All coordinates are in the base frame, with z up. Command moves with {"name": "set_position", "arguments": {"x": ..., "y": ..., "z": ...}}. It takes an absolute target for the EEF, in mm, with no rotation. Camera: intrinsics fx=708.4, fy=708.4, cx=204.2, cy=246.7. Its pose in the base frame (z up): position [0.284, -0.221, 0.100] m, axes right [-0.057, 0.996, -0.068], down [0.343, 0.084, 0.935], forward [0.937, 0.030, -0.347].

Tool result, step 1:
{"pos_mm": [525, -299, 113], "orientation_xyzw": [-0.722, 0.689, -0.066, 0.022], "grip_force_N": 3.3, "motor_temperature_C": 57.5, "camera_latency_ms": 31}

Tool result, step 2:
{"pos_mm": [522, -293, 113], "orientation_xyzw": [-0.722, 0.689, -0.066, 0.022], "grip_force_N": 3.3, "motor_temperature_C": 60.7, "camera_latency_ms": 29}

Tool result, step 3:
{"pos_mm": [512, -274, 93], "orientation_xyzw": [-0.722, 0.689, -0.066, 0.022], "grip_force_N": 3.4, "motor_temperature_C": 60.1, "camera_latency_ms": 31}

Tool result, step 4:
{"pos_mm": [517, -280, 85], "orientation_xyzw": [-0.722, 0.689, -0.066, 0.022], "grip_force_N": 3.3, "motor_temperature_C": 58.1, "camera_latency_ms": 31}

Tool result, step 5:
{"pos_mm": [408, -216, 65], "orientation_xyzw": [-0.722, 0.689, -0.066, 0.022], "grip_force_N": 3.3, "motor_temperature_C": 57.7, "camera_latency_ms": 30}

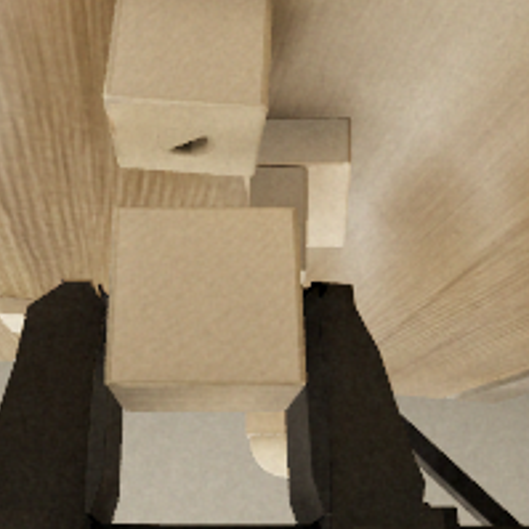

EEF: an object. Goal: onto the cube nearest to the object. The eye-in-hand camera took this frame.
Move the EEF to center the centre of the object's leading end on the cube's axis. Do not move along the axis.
{"name": "set_position", "arguments": {"x": 416, "y": -222, "z": 65}}

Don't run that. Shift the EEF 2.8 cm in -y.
{"name": "set_position", "arguments": {"x": 408, "y": -244, "z": 65}}
